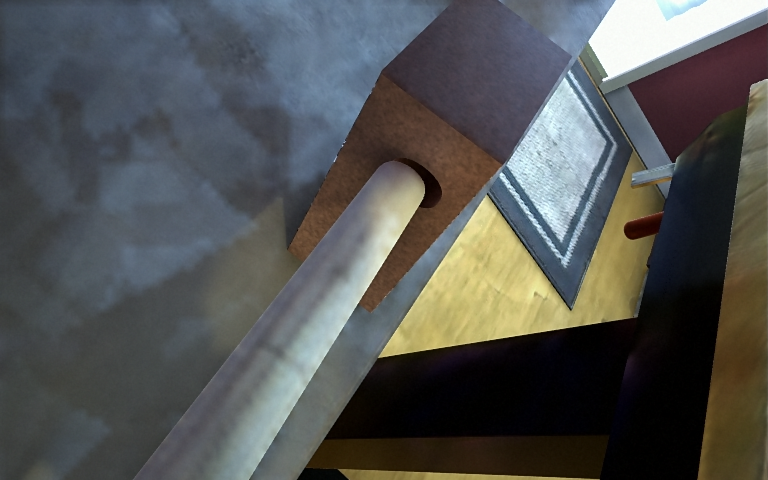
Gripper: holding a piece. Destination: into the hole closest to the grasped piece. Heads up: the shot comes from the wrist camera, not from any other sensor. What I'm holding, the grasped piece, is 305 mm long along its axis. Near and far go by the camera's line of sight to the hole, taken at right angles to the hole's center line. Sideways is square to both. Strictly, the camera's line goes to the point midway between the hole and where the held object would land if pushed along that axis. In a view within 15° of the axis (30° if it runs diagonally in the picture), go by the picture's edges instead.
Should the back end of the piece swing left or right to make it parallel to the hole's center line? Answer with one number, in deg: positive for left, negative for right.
3

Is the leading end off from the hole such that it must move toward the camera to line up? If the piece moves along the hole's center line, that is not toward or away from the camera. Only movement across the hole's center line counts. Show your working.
Leading end at (405, 176), hole at (414, 183)
Gap along the axis ≈ 1.4 mm
Pushed straight in, it lands at (408, 172)
Its miss has a component of 4.9 px toward the camera
Scale that way ≈ 3.38 px/mm
Offset = 4.9 / 3.38 = 1.4 mm
Answer: No

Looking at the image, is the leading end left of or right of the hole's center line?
Left

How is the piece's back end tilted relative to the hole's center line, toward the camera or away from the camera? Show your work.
Leading end at (405, 176)
50 mm back along its center line: (290, 343)
If it were straight, that would be at (263, 354)
The difference has a component of 21.5 px toward the camera
At about 2.87 px/mm, that's 21.5 / 2.87 = 7.5 mm
Its back end leans asin(7.5 / 50) = 9° that way, so its leading end points away from the camera
Answer: Toward

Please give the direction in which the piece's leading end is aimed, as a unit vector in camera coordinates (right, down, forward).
[0.37, -0.57, 0.73]

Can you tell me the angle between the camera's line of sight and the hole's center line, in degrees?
45

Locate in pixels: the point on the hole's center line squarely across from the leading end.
(411, 187)
